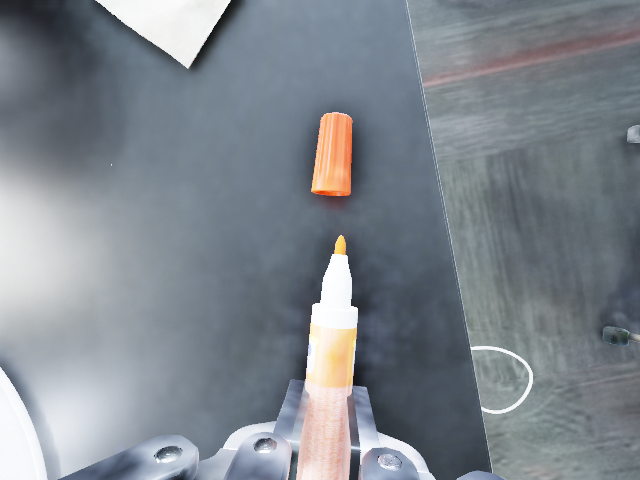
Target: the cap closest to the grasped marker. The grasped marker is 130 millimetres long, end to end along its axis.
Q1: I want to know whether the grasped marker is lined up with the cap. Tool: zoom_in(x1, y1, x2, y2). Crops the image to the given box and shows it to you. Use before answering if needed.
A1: zoom_in(270, 170, 460, 360)
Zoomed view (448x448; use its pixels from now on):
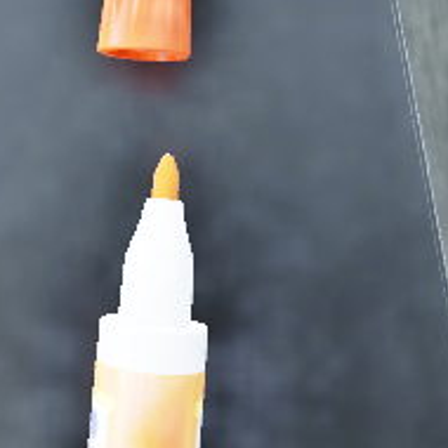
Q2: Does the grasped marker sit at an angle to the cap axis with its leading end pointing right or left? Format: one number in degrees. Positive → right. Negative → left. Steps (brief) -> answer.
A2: Leading end at (168, 153)
30 mm back along its center line: (151, 355)
If it were straight, that would be at (152, 350)
The difference has a component of 1.4 px left
At about 6.7 px/mm, that's 1.4 / 6.7 = 0.2 mm
Its rear end leans asin(0.2 / 30) = 0° that way
Final answer: 0
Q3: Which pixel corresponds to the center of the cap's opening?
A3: (143, 55)
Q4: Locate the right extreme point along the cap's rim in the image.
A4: (179, 57)
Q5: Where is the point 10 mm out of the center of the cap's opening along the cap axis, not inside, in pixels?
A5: (138, 119)
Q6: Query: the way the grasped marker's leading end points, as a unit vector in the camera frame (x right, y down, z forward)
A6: [0.09, -0.99, 0.07]
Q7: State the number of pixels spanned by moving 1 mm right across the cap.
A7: 6.4
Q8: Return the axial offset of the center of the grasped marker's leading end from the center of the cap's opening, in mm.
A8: 15.0 mm
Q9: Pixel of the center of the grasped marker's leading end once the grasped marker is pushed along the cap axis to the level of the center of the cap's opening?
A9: (176, 54)
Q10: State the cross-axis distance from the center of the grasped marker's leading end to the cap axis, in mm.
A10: 6.5 mm
